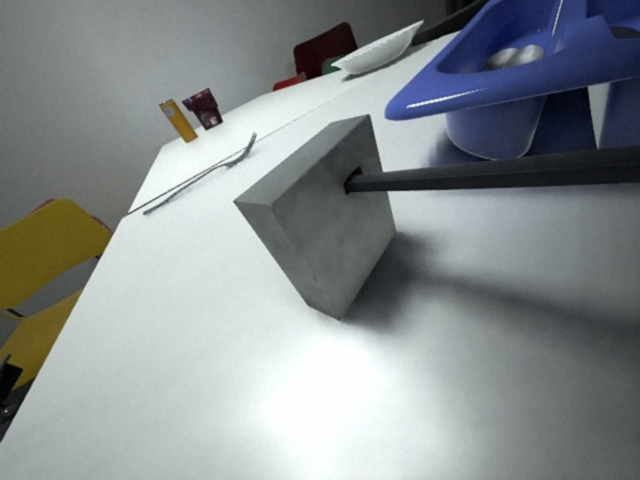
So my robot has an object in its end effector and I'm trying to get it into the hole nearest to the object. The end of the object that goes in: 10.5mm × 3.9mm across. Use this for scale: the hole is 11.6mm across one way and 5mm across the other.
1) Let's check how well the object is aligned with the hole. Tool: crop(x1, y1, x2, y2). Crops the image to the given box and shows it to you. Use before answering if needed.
crop(310, 110, 460, 260)
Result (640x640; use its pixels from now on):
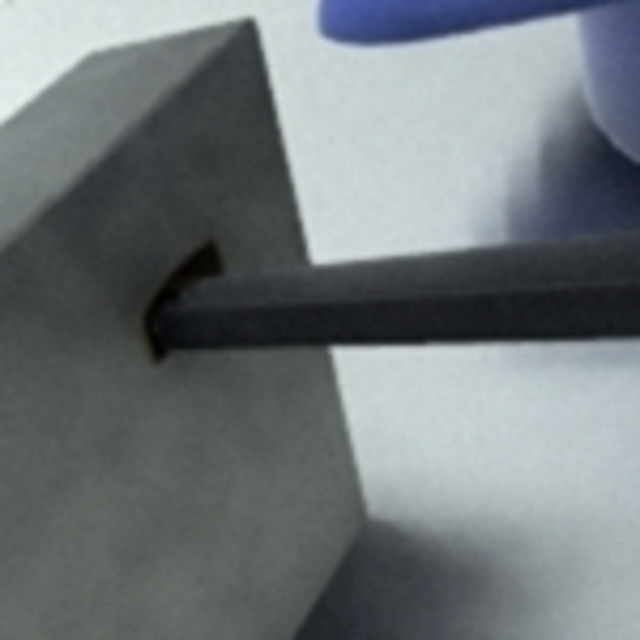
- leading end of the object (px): [184, 310]
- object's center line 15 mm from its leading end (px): [364, 296]
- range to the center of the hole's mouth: 8.3 cm
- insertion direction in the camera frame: [-0.74, -0.16, 0.65]
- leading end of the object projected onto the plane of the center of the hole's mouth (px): [169, 310]
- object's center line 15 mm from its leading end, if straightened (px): [367, 310]
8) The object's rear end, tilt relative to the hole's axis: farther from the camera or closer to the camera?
closer
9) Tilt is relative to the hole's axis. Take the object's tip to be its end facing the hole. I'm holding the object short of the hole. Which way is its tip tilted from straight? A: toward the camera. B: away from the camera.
B
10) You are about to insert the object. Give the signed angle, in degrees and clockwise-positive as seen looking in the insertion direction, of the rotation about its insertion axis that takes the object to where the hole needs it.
-16°
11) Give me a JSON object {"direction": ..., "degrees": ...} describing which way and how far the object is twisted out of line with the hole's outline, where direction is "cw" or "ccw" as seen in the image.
{"direction": "cw", "degrees": 16}
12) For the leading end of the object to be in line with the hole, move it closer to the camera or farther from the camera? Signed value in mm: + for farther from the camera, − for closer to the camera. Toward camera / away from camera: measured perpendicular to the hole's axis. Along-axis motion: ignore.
2.0
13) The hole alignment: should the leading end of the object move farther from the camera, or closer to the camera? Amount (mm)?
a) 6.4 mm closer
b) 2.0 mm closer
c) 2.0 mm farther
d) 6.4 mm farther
c
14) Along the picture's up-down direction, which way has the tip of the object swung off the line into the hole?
Downward
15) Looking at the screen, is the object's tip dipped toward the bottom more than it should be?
Yes
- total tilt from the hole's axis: 4 degrees
